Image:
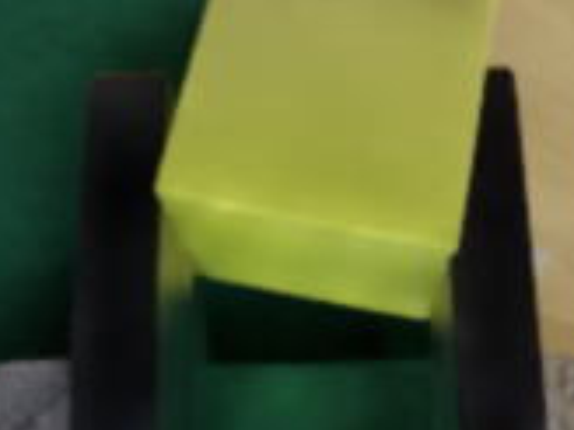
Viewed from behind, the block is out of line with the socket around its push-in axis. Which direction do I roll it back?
Counterclockwise

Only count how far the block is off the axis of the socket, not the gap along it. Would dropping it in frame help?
Yes

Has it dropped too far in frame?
No

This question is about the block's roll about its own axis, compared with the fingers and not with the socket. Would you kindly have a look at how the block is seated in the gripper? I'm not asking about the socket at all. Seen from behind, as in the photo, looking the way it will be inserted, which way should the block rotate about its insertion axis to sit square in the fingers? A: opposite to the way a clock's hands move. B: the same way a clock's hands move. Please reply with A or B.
A

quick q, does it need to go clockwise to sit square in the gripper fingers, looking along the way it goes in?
no

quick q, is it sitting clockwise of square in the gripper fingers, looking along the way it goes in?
yes

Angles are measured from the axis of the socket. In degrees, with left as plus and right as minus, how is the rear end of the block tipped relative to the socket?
+18°
